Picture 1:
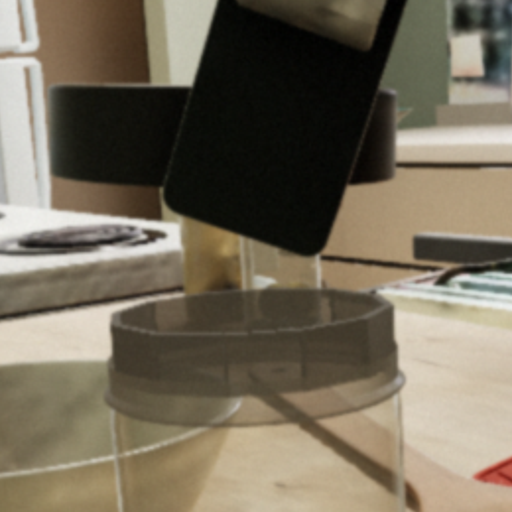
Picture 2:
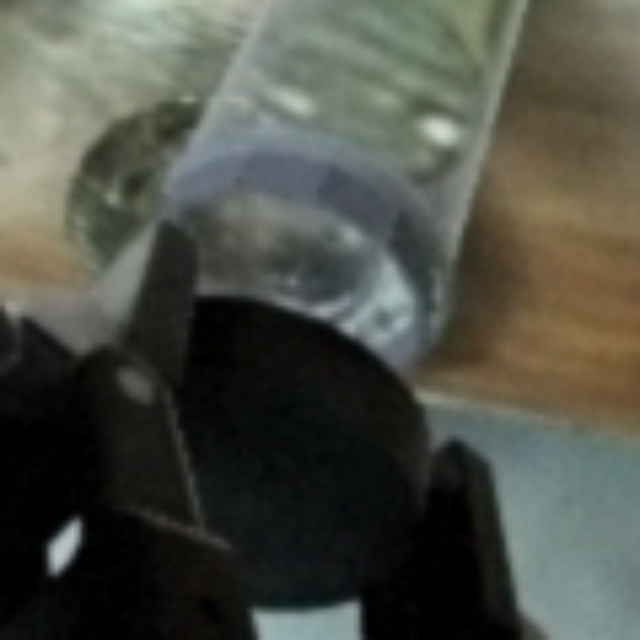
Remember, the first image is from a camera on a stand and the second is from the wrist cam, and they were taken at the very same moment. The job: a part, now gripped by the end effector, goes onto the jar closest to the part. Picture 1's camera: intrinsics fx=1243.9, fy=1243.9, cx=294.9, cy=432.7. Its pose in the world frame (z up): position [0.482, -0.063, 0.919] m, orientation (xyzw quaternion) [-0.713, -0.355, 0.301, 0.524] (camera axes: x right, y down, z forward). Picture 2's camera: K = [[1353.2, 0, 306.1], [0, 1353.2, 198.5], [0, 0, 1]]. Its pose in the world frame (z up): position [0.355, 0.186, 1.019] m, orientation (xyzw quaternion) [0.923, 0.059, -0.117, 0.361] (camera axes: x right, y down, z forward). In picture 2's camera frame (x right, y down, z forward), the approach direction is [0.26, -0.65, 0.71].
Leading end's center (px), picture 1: (224,174)
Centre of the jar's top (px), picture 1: (250,307)
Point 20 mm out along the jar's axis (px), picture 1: (241,176)
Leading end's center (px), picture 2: (253,428)
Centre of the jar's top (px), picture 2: (280,301)
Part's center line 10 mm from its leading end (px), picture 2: (234,484)
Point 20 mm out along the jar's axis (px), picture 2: (241,403)
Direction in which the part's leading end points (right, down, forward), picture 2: [0.21, -0.62, 0.75]
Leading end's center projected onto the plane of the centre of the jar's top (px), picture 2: (292,322)
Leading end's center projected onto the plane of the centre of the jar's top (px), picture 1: (234,312)
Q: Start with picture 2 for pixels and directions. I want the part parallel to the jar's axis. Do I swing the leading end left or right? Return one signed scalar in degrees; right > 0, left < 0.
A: +2
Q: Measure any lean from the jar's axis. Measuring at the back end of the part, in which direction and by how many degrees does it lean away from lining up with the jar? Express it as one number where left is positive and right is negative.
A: -2°
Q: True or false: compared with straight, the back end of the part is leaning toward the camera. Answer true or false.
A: true
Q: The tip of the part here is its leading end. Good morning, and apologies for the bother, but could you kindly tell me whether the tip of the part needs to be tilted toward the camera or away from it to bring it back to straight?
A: Toward
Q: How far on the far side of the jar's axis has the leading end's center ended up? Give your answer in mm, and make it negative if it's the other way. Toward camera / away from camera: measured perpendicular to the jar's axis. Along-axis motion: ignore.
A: +3.6
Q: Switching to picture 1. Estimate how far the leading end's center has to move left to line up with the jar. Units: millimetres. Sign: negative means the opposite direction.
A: -2.5
